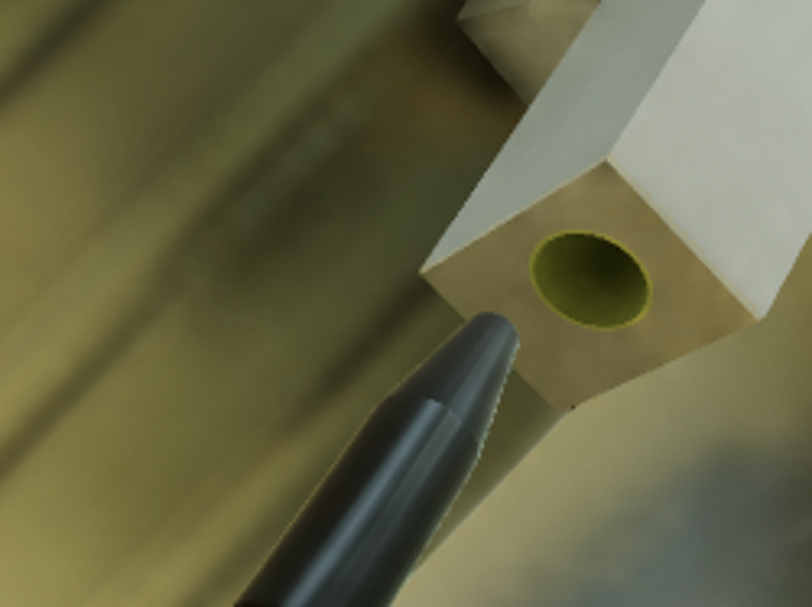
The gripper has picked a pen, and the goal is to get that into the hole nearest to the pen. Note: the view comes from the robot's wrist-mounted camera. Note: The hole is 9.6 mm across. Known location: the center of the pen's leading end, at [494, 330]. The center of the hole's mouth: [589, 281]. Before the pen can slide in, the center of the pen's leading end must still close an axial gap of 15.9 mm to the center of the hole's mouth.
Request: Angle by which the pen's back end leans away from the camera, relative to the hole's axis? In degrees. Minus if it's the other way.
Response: -1
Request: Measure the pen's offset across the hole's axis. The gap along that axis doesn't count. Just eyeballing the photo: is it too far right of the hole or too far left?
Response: It's too far left.
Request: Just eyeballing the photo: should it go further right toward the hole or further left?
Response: It should go further right.
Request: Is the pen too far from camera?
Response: No
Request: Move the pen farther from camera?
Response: Yes
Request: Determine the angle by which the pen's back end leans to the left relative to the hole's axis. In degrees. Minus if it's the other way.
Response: 1
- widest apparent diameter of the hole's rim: 120 px
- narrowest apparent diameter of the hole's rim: 86 px
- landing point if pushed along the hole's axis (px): [579, 197]
